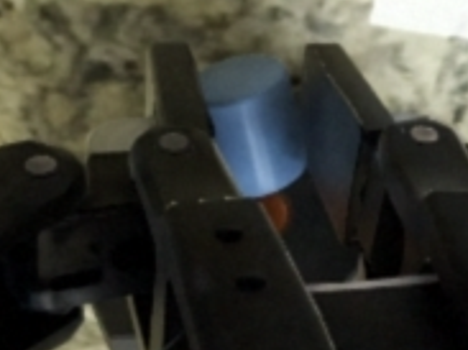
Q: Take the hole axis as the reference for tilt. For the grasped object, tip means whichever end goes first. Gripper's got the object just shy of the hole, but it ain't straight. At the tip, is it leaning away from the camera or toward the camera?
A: Toward
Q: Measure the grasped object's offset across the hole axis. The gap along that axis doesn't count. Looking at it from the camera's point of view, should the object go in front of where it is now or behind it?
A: front
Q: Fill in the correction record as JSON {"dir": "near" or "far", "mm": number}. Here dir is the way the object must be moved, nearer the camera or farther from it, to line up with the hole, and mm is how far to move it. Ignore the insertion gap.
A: {"dir": "near", "mm": 2.6}
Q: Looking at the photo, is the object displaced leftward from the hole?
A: No
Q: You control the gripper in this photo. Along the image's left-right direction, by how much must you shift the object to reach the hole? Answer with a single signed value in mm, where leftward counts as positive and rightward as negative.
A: +7.2 mm
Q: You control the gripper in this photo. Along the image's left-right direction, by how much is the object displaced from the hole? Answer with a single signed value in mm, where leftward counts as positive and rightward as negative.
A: -7.2 mm
